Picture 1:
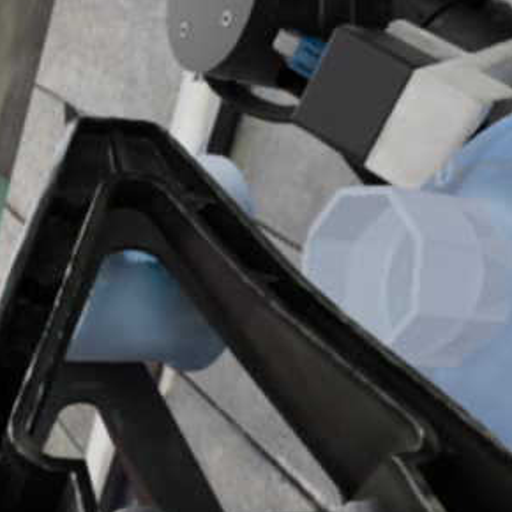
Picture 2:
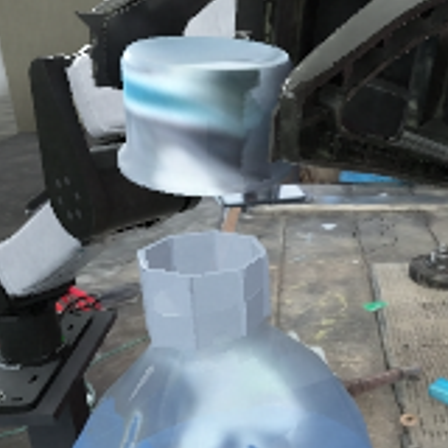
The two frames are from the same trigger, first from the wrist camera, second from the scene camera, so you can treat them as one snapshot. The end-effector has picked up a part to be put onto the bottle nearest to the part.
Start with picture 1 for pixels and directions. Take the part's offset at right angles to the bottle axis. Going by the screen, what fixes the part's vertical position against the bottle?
Bring it higher
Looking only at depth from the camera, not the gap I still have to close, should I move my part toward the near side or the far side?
Toward the near side.
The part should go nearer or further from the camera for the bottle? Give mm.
Nearer, 9.4 mm.
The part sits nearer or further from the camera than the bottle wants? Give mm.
Further, 9.4 mm.
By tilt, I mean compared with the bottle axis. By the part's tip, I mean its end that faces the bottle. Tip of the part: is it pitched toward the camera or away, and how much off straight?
Toward, 8°
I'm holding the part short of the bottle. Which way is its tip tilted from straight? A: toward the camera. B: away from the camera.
A
